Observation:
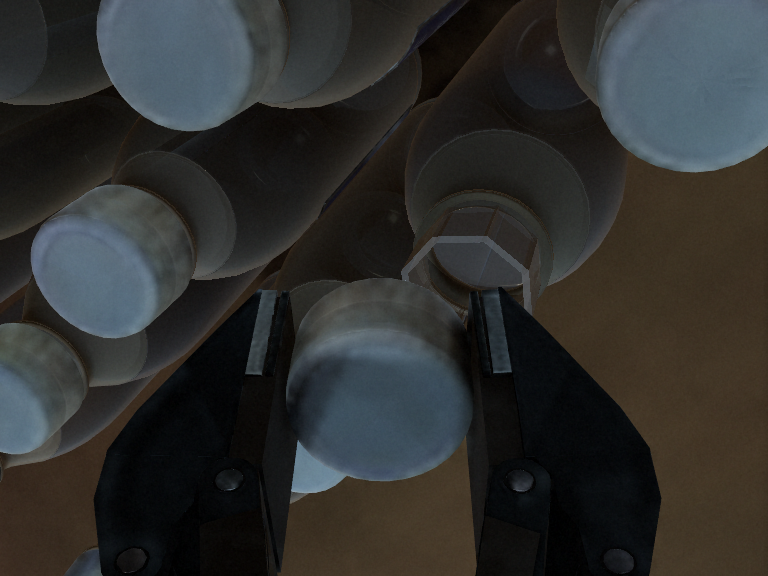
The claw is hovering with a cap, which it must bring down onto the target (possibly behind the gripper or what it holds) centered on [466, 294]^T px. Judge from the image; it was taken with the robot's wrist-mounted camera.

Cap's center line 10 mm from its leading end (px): [380, 385]
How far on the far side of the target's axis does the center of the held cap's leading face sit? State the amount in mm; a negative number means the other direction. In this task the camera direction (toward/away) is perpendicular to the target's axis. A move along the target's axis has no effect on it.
8.9
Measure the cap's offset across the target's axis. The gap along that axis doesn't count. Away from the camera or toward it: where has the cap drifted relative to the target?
Away from it
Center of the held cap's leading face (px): [382, 353]
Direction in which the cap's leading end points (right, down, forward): [0.03, -0.48, 0.88]
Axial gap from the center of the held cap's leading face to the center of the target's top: 16.8 mm
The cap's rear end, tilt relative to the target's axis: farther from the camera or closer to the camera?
Closer
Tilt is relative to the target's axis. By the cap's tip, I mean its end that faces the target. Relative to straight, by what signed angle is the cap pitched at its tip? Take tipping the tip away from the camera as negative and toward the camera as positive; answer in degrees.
-5.7°
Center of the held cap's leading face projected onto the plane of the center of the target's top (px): [405, 308]
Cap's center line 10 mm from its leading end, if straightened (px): [366, 384]
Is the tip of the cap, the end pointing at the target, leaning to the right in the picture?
No
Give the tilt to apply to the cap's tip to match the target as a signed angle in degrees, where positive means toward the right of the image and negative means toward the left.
+13.5°
